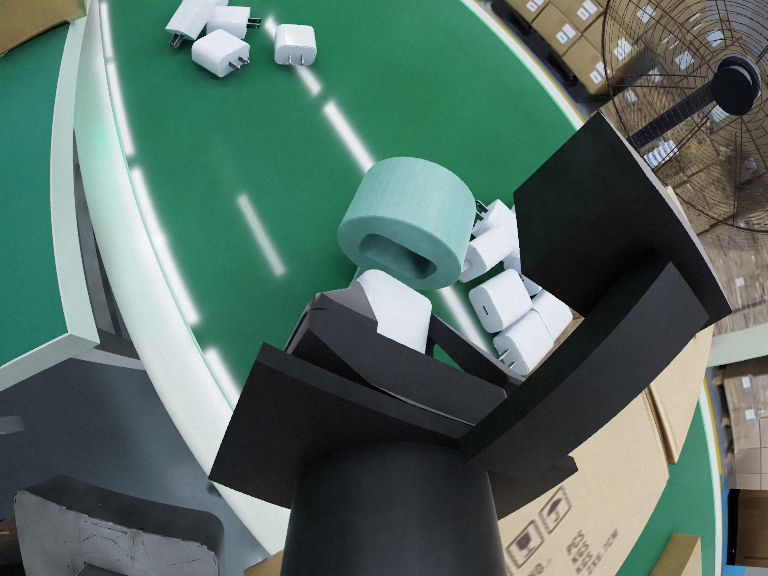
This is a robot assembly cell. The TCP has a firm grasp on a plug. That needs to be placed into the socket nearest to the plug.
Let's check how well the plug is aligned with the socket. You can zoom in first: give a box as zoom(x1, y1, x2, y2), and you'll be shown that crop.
zoom(330, 200, 500, 370)
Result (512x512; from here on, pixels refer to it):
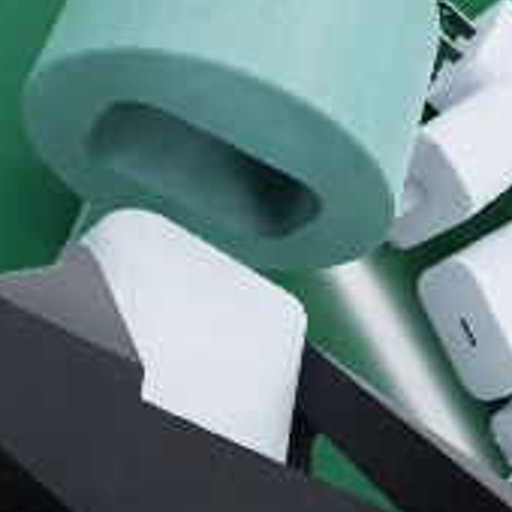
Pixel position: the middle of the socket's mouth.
(201, 175)
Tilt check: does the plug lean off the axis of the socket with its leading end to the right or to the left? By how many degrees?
Left, 5°
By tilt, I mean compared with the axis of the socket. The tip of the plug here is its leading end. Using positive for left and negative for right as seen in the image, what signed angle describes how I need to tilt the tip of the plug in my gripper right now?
-5°
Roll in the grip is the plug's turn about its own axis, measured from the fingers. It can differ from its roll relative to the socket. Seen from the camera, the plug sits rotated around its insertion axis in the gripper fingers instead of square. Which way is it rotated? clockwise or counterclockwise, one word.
clockwise
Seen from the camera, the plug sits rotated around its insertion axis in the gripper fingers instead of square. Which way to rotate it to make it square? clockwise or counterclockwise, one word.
counterclockwise
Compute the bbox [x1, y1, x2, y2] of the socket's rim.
[85, 101, 323, 239]
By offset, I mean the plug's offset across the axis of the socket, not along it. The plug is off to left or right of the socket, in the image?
Right
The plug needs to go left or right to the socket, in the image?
Left
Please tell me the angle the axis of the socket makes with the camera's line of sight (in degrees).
62°
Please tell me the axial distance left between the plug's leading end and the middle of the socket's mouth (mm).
21.5 mm
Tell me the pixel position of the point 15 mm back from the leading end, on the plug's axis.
(169, 358)
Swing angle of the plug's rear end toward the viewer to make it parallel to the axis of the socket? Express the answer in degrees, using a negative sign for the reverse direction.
-16
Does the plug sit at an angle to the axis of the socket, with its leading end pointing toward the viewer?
No
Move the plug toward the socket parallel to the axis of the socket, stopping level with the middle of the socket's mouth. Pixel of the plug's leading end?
(222, 187)
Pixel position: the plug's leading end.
(186, 289)
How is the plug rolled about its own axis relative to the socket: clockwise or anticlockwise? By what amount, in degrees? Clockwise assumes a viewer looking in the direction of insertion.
Clockwise, 7°
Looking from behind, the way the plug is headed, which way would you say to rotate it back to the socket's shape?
Counterclockwise.
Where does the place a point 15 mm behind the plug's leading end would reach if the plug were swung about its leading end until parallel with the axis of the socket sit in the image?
(158, 366)
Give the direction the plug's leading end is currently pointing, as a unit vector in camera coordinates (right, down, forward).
[0.20, -0.75, 0.63]
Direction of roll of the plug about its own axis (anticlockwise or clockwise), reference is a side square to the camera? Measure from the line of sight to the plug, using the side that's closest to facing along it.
Clockwise
